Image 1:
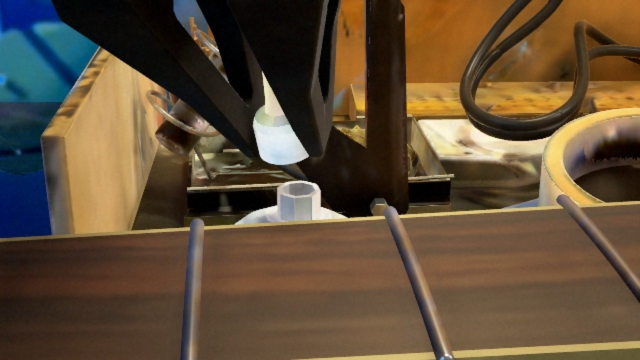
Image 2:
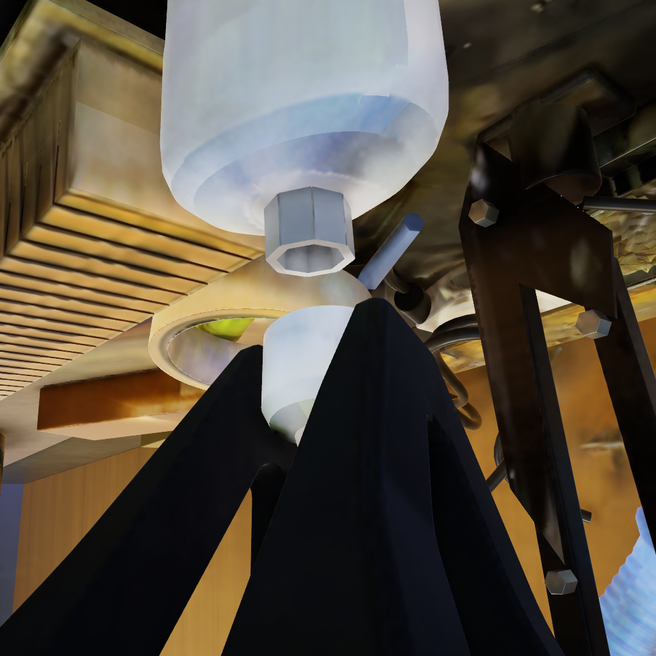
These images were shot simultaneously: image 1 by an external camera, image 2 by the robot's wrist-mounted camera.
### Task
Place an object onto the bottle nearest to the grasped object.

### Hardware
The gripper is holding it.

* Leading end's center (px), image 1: (288, 147)
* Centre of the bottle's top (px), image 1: (298, 189)
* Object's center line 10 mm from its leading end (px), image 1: (281, 117)
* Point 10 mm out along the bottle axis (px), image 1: (298, 156)
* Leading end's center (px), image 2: (327, 341)
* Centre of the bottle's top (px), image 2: (310, 259)
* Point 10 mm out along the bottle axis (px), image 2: (314, 327)
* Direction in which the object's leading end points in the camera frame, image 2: [-0.03, -0.84, 0.54]
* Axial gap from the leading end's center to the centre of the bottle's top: 13 mm
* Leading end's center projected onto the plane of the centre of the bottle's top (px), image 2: (321, 251)
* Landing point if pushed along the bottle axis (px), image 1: (288, 189)

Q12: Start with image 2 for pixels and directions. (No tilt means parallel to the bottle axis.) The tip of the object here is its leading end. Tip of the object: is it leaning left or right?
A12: Right.

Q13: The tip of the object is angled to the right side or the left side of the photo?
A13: It is angled to the right side.

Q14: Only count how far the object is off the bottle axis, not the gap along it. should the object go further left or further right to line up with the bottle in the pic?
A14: further left

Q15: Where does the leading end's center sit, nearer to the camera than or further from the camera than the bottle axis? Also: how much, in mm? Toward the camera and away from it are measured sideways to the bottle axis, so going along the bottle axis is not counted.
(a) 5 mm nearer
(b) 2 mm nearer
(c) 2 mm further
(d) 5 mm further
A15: b

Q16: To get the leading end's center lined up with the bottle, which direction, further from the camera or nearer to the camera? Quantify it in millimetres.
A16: 2 mm further

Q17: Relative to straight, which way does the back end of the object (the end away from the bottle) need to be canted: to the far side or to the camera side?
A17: Far side

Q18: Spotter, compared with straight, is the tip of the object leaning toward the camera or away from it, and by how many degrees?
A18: Away from the camera, 15°

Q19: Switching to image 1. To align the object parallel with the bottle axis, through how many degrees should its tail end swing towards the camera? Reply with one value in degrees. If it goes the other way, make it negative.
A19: -11

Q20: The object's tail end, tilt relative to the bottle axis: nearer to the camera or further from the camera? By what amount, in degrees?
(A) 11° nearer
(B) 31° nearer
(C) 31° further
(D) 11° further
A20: A
